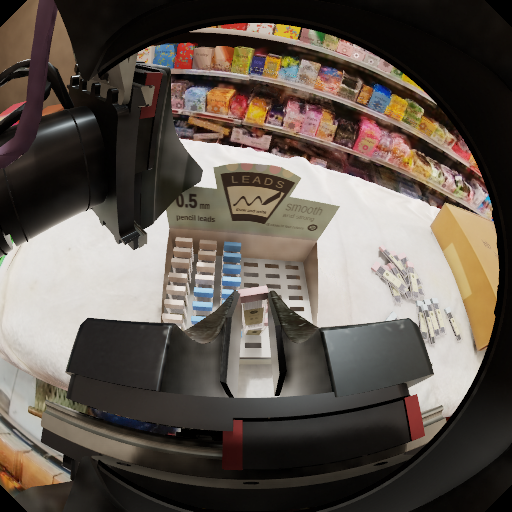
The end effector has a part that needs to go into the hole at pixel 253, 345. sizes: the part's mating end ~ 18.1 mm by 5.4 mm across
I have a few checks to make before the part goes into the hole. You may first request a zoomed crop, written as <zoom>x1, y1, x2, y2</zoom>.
<zoom>200, 270, 300, 370</zoom>
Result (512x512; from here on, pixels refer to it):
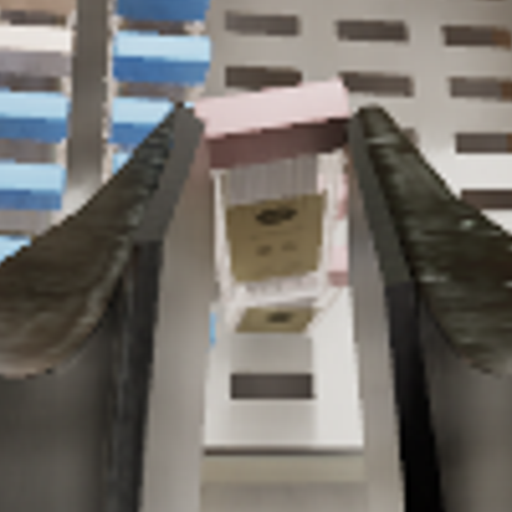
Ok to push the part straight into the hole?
Not yet. Swing the part's top 10 degrees right, pivoting on its lower end. Roll it 8 degrees clockwise, as seen from its top. Move the part 6 mm right and 8 mm toward the bottom of the picture. Then push it straight in.
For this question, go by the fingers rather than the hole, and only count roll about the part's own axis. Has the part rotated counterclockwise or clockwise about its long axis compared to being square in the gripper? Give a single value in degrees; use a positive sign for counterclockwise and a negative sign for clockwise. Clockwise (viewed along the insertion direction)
9
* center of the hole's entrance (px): (272, 385)
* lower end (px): (273, 289)
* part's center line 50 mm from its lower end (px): (272, 182)
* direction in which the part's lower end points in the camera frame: [-0.01, 0.56, 0.83]
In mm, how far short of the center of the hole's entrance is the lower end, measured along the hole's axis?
Unclear at this size: roughly 35 to 61 mm. A closer look would settle it.
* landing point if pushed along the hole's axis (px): (240, 346)
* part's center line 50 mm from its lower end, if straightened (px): (336, 180)
